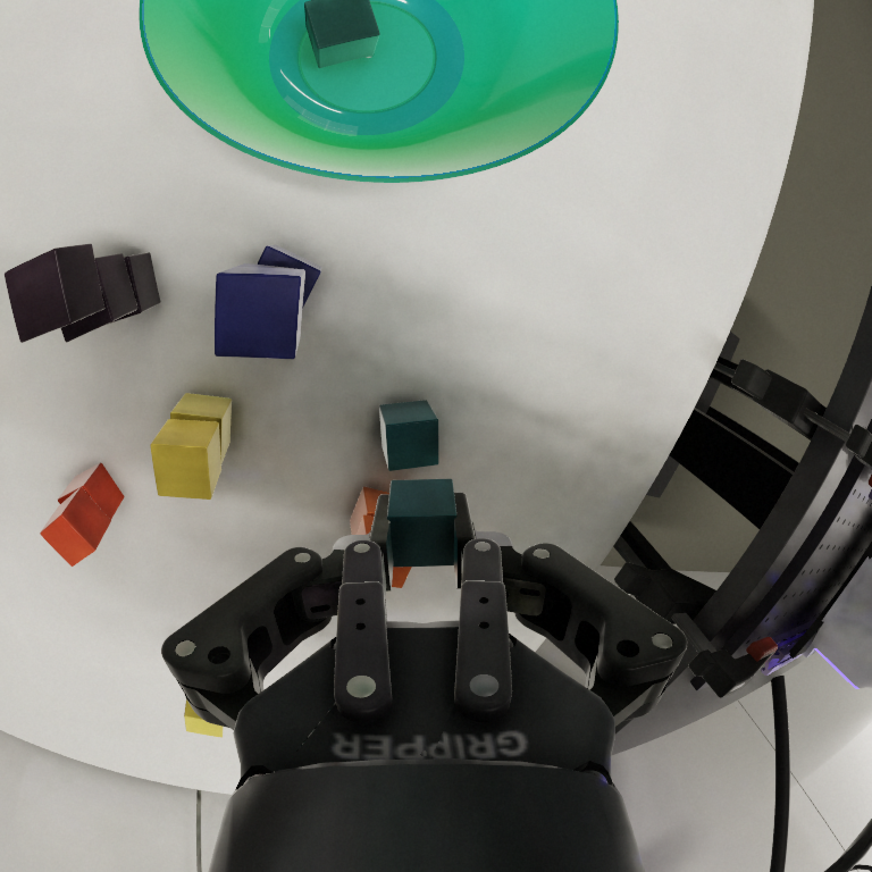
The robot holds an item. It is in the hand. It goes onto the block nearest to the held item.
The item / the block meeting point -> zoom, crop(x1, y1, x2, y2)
crop(320, 400, 500, 580)
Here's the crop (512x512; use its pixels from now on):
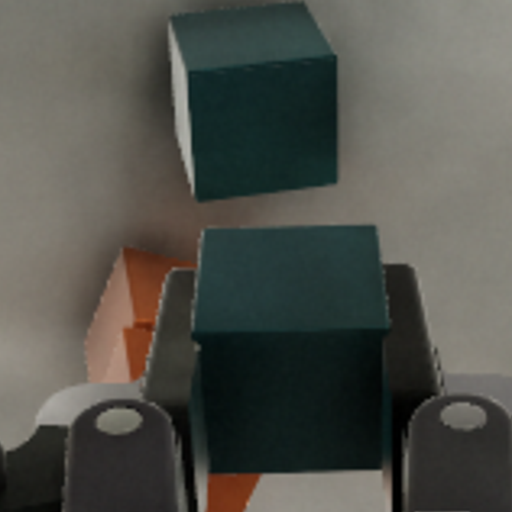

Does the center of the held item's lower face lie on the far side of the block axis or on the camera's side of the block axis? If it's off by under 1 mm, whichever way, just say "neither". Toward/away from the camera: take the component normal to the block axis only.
far side

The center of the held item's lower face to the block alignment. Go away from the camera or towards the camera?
towards

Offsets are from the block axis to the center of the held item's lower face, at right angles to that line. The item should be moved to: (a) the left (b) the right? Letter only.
b

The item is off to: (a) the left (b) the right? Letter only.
a

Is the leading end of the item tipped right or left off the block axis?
right
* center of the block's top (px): (265, 131)
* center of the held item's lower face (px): (292, 295)
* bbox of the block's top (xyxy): [185, 54, 340, 205]
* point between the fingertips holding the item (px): (293, 325)
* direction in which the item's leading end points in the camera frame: [-0.03, -0.45, 0.89]
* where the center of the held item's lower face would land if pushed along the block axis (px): (249, 181)
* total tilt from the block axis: 12°
